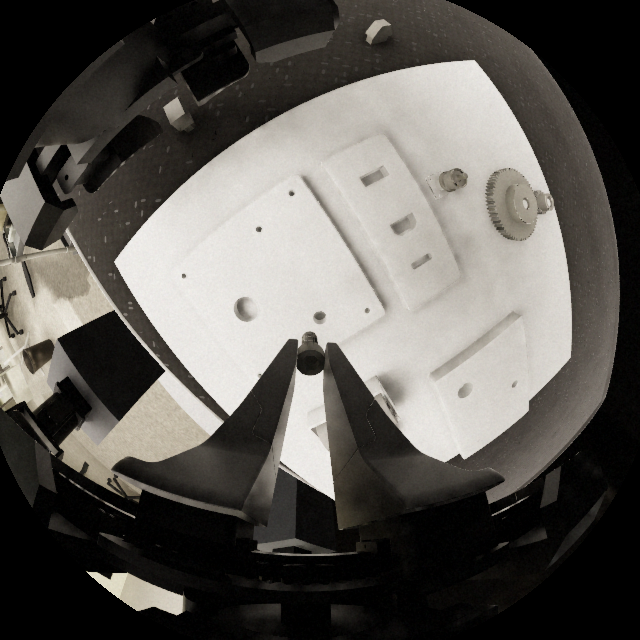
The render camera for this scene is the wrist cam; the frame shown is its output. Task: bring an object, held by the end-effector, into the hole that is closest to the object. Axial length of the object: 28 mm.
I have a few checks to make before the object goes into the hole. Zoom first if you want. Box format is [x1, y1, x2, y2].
[260, 290, 360, 390]
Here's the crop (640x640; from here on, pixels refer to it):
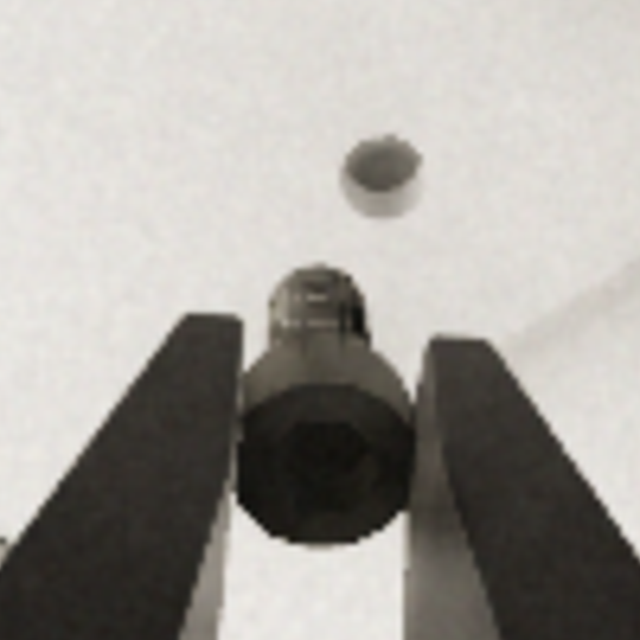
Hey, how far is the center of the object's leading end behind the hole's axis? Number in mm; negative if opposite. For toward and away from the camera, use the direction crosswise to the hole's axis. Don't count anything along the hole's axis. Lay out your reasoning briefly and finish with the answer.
Leading end at (316, 307), hole at (384, 179)
Gap along the axis ≈ 33.3 mm
Pushed straight in, it lands at (317, 183)
Its miss has a component of 0.2 px away from the viewer
Scale that way ≈ 9.23 px/mm
Offset = 0.2 / 9.23 = 0.0 mm
=> 0.0
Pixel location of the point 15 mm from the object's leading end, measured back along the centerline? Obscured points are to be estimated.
(320, 383)
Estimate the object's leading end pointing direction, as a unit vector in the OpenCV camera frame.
[-0.06, -0.30, 0.95]
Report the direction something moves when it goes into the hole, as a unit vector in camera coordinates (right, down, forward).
[-0.04, -0.31, 0.95]
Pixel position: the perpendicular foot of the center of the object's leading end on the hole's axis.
(400, 302)
